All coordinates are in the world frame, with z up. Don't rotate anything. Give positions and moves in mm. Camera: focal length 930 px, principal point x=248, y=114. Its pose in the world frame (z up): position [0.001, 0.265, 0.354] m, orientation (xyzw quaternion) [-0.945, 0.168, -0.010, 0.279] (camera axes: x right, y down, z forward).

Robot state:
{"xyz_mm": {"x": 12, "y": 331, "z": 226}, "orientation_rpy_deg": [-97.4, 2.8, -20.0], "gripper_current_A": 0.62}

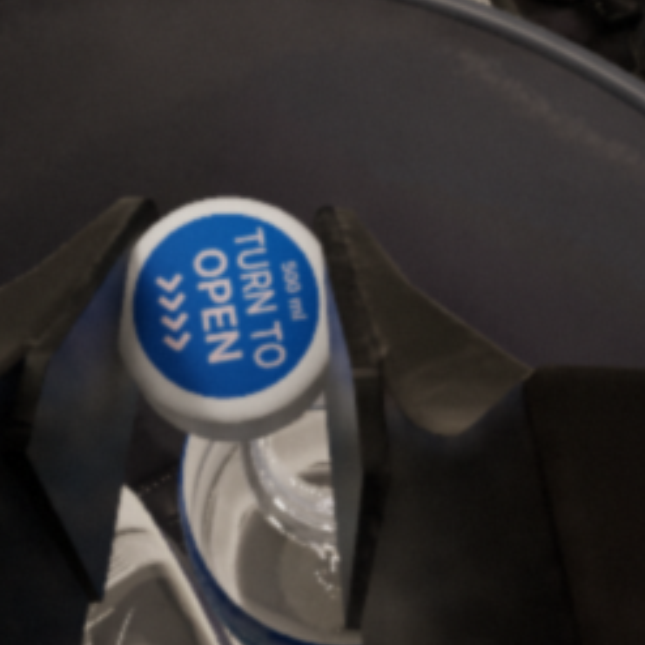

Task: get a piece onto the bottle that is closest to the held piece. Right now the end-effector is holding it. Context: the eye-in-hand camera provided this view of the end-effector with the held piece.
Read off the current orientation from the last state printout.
[-97.4, 2.8, -20.0]
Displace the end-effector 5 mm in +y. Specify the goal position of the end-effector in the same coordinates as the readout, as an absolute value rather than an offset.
{"x": 12, "y": 336, "z": 226}
